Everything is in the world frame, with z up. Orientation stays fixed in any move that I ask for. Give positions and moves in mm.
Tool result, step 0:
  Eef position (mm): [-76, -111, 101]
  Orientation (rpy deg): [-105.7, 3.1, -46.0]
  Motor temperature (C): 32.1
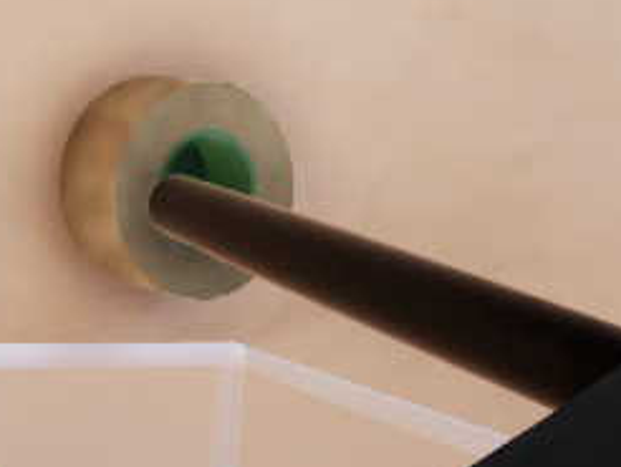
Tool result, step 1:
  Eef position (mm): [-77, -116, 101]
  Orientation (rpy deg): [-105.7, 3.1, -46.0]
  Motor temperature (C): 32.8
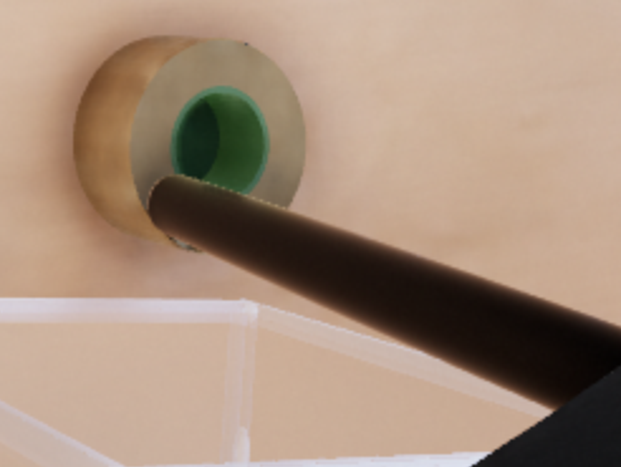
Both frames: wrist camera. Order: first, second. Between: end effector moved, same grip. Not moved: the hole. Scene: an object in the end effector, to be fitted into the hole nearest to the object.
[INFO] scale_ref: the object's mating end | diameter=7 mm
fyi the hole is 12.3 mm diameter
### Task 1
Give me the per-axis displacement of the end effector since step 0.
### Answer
[-1, -5, 0]

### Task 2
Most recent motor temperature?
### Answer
32.8 C

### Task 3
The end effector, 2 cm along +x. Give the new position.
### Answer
[-57, -116, 101]
